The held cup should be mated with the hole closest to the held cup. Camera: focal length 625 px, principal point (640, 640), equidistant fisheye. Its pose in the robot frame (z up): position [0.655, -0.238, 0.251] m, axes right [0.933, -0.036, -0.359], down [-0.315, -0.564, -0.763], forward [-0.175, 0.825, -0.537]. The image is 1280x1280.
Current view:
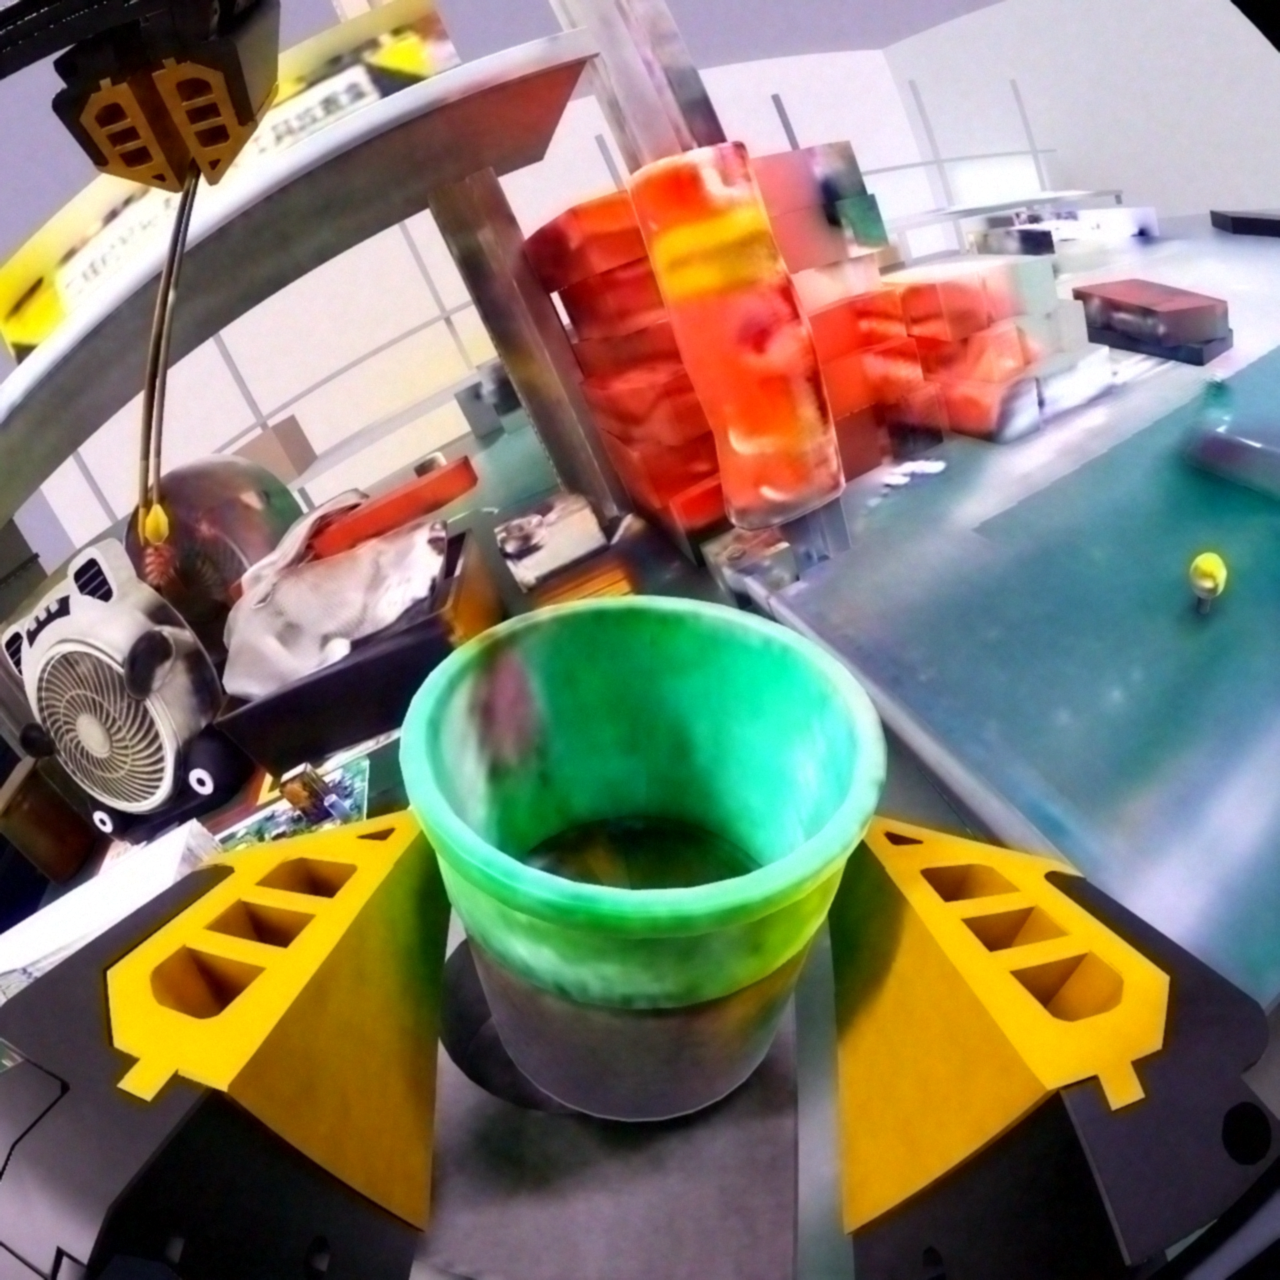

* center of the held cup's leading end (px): (636, 988)
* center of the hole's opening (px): (569, 994)
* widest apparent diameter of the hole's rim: 274 px
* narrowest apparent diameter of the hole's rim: 211 px
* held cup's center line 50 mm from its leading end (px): (641, 826)
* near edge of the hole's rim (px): (567, 1114)
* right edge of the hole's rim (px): (706, 990)
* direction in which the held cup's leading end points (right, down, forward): [-0.02, 0.85, 0.53]
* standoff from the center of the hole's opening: 10.3 mm
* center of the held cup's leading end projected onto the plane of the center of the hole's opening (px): (635, 1016)

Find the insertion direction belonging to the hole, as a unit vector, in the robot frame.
[-0.38, -0.22, -0.90]

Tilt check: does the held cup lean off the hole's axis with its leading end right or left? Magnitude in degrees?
right, 1 degree

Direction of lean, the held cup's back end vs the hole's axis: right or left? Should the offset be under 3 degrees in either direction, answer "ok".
ok

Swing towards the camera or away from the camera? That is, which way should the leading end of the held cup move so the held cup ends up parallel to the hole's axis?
towards

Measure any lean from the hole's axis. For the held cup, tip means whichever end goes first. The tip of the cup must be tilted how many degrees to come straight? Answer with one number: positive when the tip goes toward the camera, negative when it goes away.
+10°

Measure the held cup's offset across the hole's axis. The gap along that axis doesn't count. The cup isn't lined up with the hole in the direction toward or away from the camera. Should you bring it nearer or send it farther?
Farther

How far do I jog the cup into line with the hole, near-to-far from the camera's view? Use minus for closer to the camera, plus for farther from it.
+6.0 mm

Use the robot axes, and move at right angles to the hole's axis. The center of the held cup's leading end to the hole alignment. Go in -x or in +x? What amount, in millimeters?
-x, 13.2 mm

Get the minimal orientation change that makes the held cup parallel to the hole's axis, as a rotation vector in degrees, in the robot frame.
[-9, 1, 4]
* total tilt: 10 degrees
